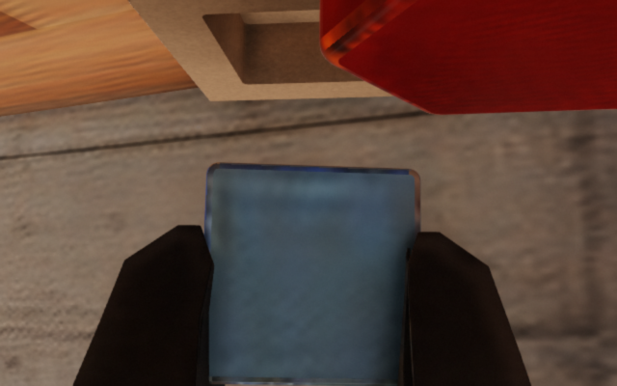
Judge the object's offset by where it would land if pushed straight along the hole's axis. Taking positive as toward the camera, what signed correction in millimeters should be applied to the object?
-12.2 mm
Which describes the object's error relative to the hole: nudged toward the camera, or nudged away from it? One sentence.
It's nudged toward the camera.
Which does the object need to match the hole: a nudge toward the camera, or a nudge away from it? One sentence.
It needs a nudge away from the camera.
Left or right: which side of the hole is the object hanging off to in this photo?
left
